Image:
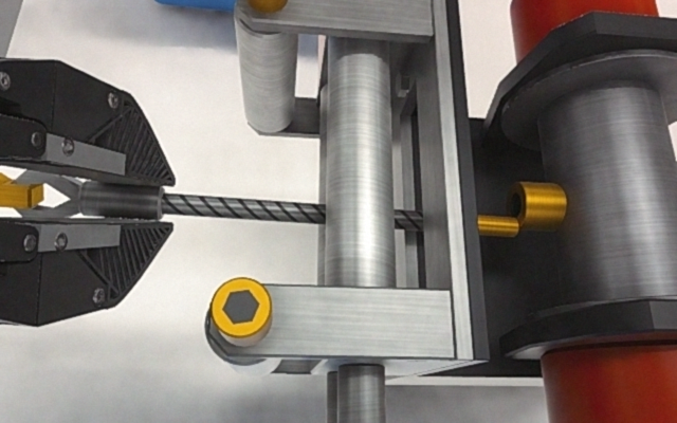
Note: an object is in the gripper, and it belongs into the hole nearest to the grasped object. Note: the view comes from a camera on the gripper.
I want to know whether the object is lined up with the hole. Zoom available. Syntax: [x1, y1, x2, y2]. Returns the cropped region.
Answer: [460, 180, 570, 290]
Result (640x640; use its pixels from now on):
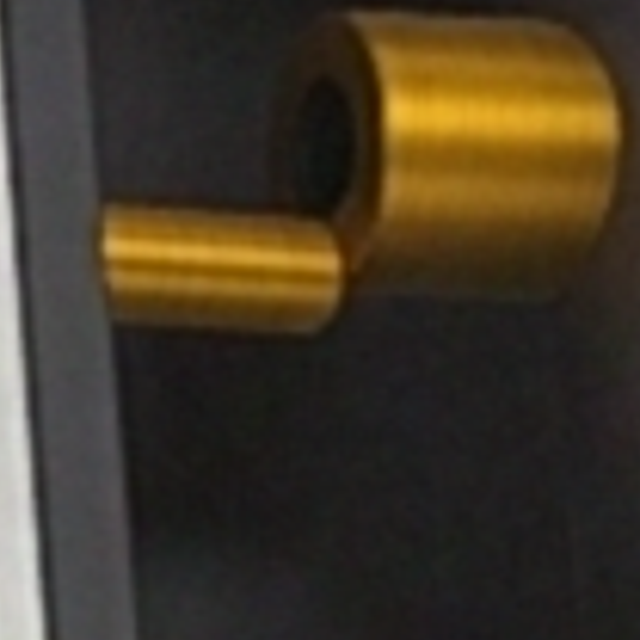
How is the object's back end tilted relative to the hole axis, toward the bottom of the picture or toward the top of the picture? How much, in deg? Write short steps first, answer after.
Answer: Leading end at [320, 277]
10 mm back along its center line: [188, 268]
If it were straight, that would be at [183, 271]
The difference has a component of 3.5 px toward the top of the picture
At about 14.17 px/mm, that's 3.5 / 14.17 = 0.2 mm
Its back end leans asin(0.2 / 10) = 1° that way, so its leading end points toward the bottom of the picture
Final answer: Up, 1 degree
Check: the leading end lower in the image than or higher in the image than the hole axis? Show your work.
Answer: Leading end at [320, 277], hole at [323, 151]
Gap along the axis ≈ 0.5 mm
Pushed straight in, it lands at [327, 277]
Its miss has a component of 125.9 px toward the bottom of the picture
Scale that way ≈ 14.04 px/mm
Offset = 125.9 / 14.04 = 9.0 mm
Final answer: Lower
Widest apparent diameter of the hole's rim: 131 px
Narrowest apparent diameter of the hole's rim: 55 px
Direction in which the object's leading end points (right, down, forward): [0.98, 0.07, 0.17]
